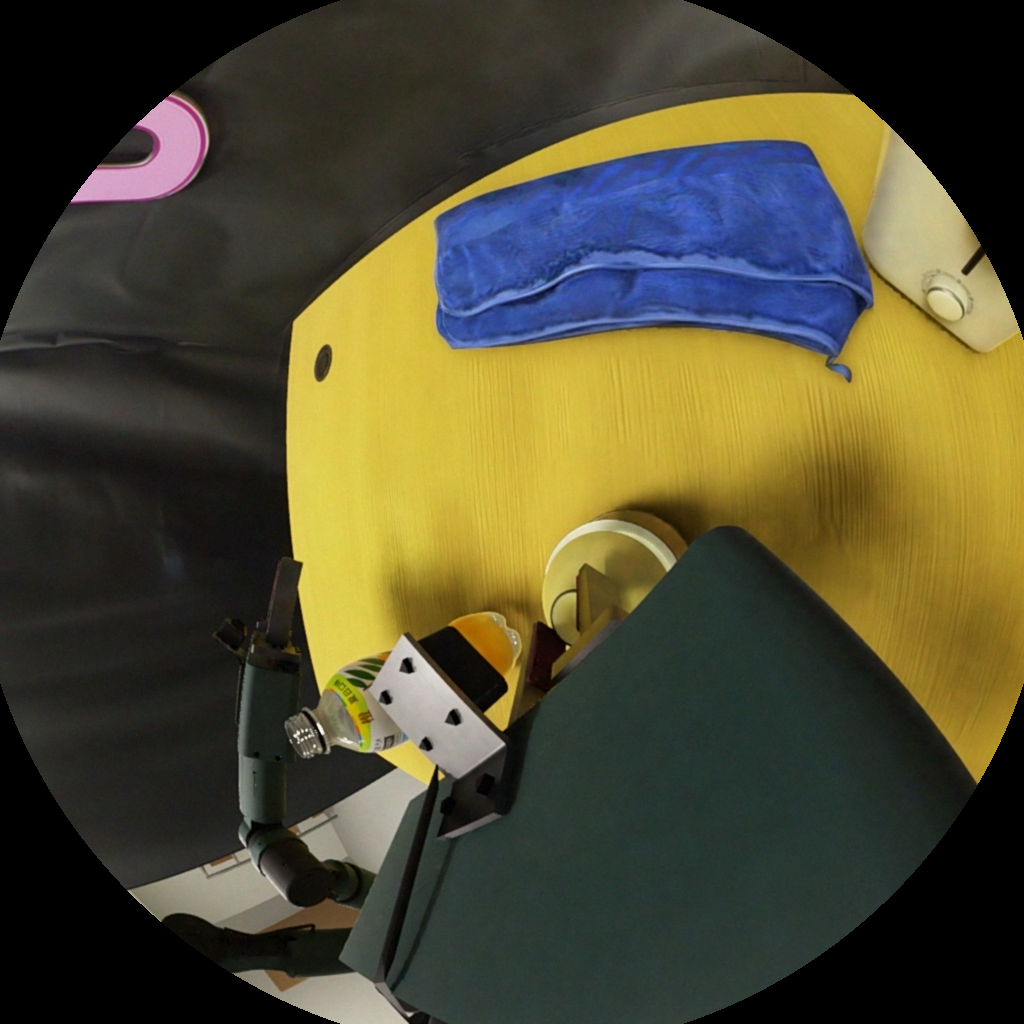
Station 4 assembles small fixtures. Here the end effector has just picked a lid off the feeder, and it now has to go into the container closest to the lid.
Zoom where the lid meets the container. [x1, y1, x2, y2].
[500, 440, 760, 700]
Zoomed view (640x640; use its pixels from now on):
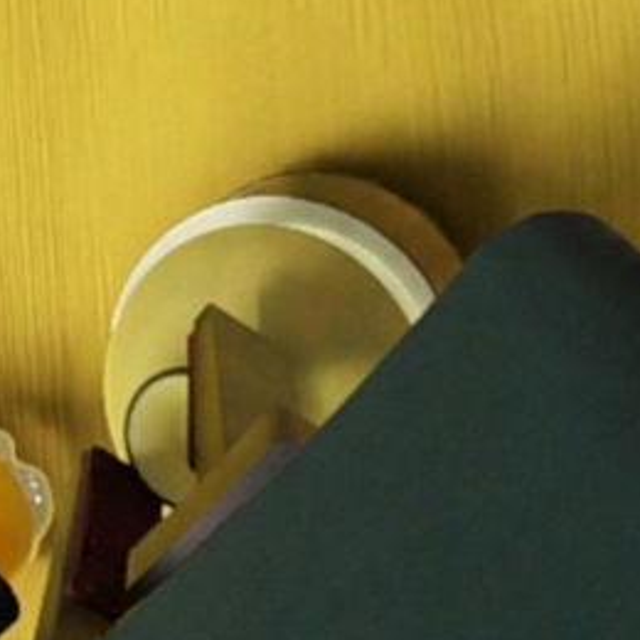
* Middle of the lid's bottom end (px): [258, 402]
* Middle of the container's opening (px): [273, 384]
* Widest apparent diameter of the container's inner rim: 355 px
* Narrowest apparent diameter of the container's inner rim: 327 px
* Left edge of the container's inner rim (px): [113, 358]
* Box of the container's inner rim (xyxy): [114, 202, 453, 548]
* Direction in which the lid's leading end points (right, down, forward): [0.62, -0.02, 0.79]
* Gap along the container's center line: 27 mm
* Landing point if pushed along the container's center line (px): [298, 368]

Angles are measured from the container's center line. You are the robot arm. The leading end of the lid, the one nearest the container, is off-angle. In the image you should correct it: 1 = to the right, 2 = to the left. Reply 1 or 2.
2

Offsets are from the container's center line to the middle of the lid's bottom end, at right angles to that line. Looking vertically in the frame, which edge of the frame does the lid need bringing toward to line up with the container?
The bottom edge

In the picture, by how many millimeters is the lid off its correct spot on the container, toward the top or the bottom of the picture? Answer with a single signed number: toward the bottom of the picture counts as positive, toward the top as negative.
-5 mm

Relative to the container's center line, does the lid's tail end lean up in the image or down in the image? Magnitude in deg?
Up, 3°
